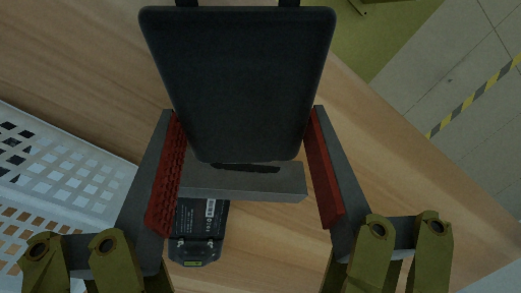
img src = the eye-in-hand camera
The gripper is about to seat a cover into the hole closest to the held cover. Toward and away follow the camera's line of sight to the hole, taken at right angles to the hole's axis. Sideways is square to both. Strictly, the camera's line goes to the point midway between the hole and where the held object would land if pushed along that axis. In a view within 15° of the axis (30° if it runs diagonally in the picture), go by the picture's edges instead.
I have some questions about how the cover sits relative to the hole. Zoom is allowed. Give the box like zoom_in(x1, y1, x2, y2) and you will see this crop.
zoom_in(90, 0, 380, 290)
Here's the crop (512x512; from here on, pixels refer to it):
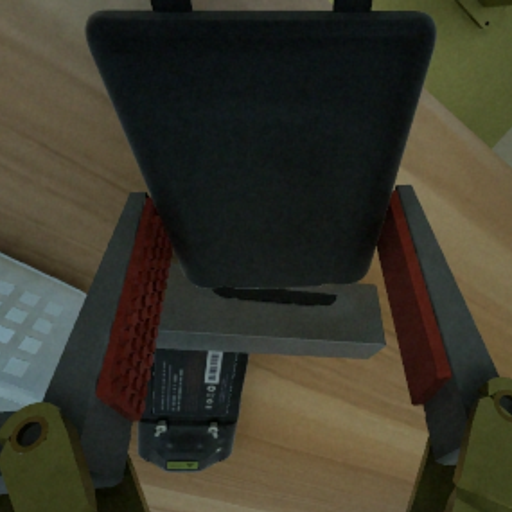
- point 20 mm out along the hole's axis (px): (285, 277)

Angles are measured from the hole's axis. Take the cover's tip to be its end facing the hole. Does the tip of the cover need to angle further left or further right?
Further left

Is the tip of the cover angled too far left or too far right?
Too far right

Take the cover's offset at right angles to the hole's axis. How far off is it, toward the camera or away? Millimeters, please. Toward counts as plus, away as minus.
+25 mm
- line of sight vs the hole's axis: 29.1°
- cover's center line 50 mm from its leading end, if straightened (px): (320, 191)

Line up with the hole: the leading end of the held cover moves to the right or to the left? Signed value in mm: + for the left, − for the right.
-2

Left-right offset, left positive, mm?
2 mm
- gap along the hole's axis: 54 mm
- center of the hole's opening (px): (276, 295)
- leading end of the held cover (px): (278, 283)
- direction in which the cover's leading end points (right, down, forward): [-0.02, 0.59, 0.81]
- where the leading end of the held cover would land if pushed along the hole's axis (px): (253, 335)
